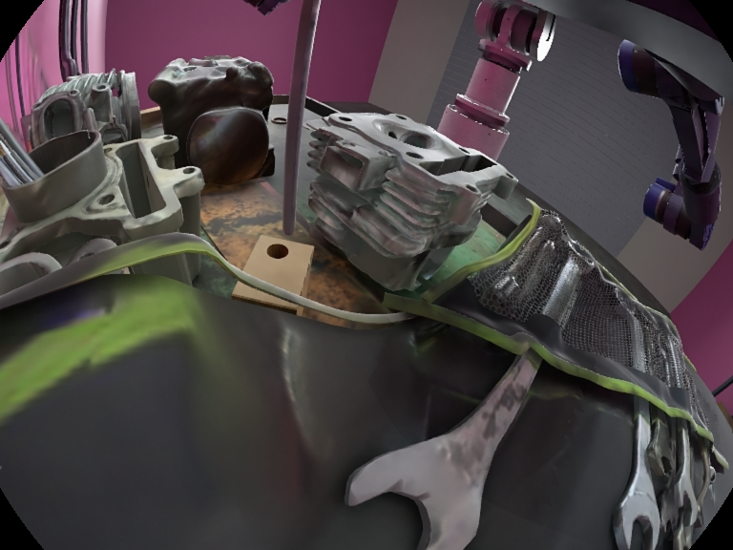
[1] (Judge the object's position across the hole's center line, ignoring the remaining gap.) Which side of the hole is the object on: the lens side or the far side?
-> the lens side

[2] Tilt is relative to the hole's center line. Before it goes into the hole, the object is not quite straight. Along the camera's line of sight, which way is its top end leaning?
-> Toward the camera

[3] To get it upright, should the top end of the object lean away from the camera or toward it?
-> away

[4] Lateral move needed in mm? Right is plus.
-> -4.4 mm

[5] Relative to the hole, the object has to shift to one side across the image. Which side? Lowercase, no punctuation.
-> left

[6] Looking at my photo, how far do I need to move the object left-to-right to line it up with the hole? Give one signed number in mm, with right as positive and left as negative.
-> -4.4 mm

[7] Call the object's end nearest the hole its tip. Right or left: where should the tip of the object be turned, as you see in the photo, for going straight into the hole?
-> left

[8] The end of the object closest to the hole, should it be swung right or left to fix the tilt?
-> It should be swung left.

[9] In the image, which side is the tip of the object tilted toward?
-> Right
